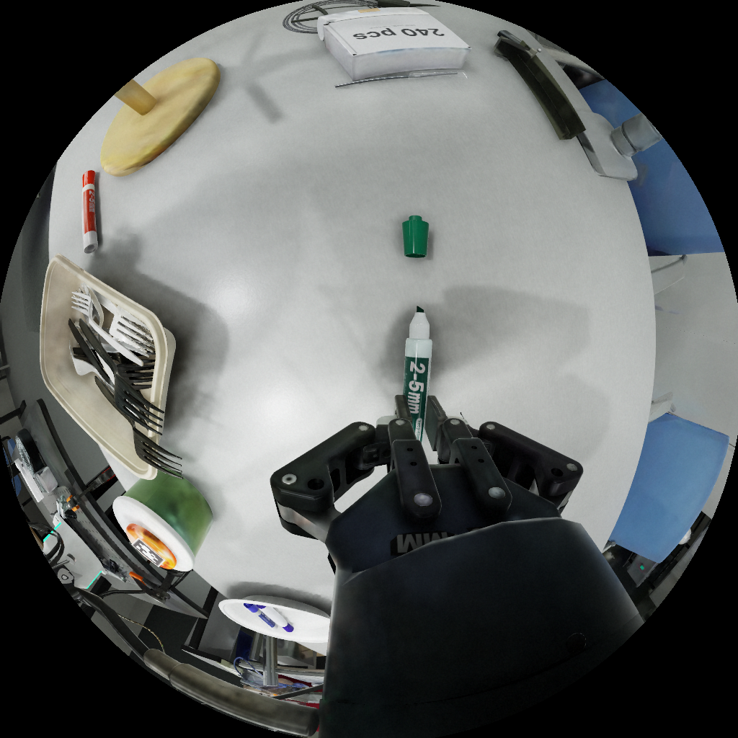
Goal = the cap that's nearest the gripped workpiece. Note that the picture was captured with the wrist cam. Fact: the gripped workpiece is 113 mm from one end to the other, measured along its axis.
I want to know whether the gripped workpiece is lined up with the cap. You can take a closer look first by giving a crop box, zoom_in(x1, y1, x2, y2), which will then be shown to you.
zoom_in(350, 240, 500, 390)
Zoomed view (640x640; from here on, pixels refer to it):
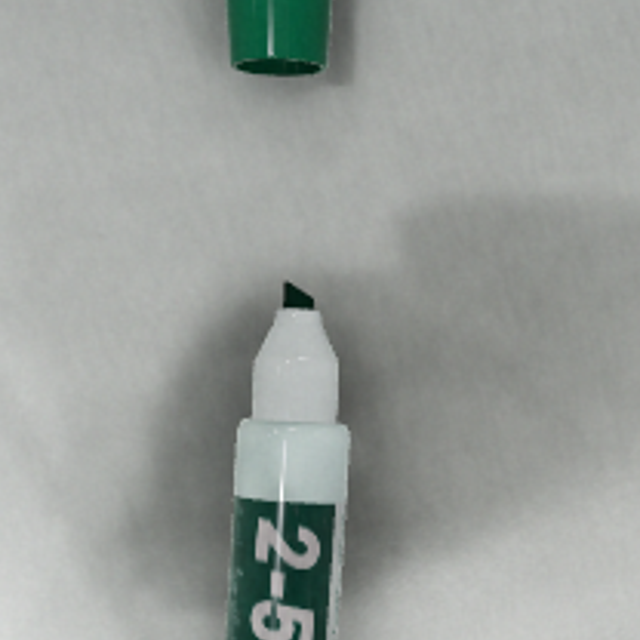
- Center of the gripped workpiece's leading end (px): (293, 280)
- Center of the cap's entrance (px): (278, 67)
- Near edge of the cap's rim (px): (278, 59)
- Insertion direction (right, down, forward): [0.01, -0.97, -0.25]
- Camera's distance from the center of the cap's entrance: 17.9 cm
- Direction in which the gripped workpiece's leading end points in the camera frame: [0.04, -0.99, -0.13]
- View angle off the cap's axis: 78.9°
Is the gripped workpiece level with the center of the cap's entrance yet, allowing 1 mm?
No
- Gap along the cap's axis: 34.1 mm
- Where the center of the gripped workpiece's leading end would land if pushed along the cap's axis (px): (296, 63)
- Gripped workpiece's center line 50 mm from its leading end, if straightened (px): (279, 594)
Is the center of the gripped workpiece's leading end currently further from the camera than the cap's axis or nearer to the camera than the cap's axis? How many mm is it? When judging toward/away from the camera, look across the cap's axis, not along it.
Unclear from this view: somewhere between 6.0 mm nearer and 5.0 mm further. I'd look again from closer, or from another side.
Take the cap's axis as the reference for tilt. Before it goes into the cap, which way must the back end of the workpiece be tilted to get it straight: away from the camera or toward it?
The back end must be tilted 7.0° away from the camera.
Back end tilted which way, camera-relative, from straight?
Toward the camera.
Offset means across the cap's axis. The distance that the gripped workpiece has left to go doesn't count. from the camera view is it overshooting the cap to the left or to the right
to the right
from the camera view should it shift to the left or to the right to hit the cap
to the left
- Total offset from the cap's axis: 4.8 mm
